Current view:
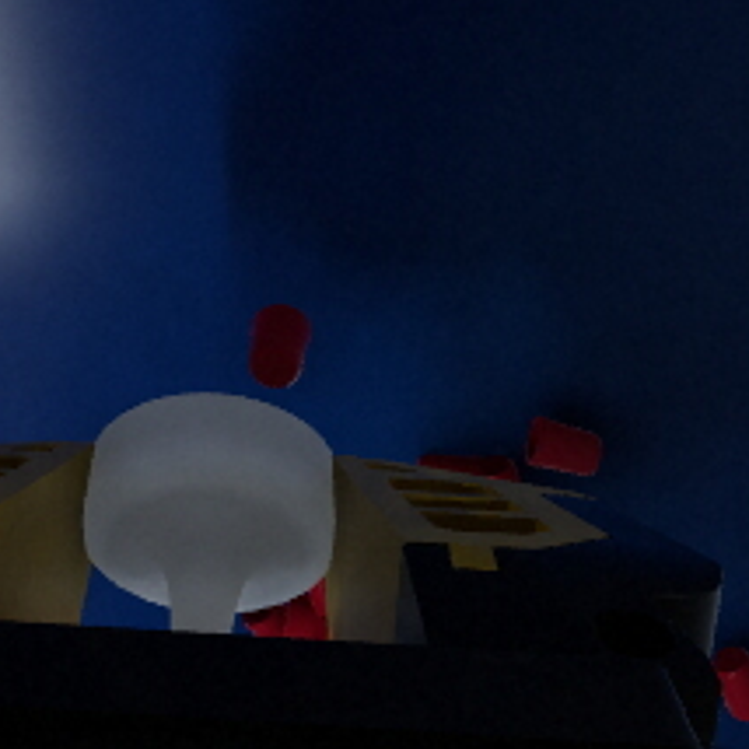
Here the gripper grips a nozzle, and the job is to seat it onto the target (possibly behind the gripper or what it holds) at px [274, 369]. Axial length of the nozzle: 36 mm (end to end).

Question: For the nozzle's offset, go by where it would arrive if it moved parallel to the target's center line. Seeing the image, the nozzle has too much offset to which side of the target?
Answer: The left
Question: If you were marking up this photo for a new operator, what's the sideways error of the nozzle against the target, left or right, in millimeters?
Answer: Left, 5.1 mm
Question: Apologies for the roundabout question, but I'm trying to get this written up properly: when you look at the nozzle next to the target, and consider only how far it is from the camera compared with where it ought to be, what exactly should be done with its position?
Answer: Move it closer to the camera
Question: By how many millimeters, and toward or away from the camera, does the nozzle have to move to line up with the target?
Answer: 9.8 mm toward the camera.
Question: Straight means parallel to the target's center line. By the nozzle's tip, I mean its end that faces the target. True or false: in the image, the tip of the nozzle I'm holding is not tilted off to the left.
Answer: False
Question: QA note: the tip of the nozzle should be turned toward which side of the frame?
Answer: Right
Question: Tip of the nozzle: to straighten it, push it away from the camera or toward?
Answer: Away
